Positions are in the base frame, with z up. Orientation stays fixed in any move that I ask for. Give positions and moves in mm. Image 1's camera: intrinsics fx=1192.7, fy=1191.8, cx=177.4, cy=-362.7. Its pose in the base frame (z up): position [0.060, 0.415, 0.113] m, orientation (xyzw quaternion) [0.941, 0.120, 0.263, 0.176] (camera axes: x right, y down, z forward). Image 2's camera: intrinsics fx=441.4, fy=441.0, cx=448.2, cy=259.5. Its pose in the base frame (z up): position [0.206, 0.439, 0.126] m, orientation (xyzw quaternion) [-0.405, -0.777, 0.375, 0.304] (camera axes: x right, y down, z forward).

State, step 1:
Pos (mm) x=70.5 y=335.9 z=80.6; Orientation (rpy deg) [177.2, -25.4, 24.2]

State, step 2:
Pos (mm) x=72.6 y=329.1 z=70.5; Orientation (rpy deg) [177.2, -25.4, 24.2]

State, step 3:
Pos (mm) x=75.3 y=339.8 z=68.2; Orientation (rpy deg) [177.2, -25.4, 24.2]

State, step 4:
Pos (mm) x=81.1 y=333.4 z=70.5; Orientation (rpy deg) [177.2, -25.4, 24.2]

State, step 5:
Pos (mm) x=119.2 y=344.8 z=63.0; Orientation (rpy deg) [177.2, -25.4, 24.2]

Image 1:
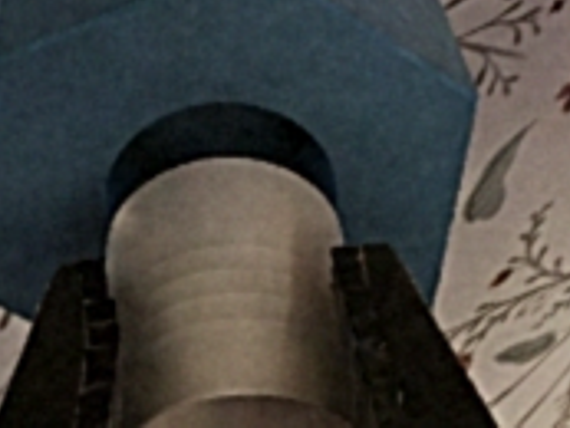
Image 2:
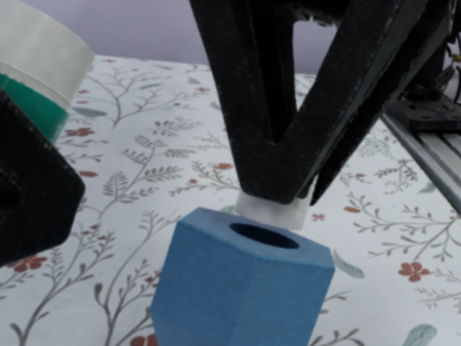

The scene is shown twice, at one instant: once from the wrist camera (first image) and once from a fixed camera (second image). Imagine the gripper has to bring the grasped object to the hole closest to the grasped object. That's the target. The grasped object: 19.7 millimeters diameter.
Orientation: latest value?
[177.2, -25.4, 24.2]
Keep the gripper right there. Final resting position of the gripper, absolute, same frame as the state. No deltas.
x=119.2 y=344.8 z=63.0
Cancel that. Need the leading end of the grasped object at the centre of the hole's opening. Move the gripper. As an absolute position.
x=121.3 y=345.2 z=58.5
